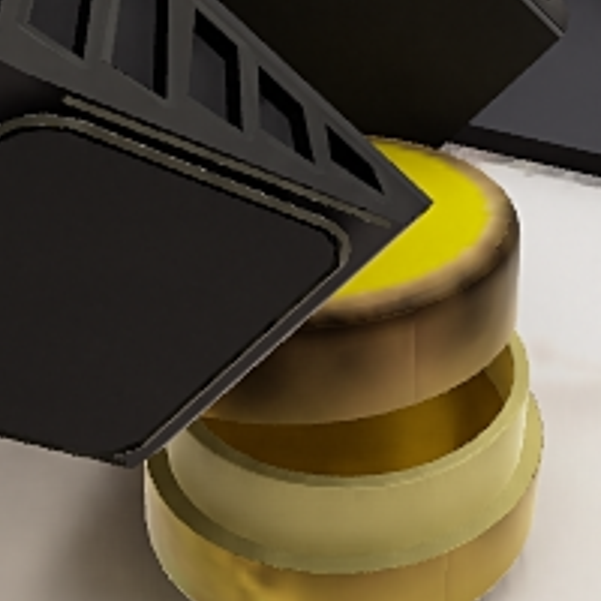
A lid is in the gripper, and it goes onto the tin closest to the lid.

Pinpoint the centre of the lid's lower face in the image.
(313,308)
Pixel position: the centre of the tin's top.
(352,362)
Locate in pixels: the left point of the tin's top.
(165,362)
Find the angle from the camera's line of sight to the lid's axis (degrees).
60
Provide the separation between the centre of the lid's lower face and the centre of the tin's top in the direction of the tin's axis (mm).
5.0
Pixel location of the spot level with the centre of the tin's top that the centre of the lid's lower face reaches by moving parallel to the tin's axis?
(312,361)
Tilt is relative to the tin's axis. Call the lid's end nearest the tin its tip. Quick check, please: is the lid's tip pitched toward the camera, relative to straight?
Yes
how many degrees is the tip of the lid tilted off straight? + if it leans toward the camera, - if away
+7°
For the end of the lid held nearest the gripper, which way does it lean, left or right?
left
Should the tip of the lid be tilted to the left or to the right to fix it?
The tip should be tilted to the left.
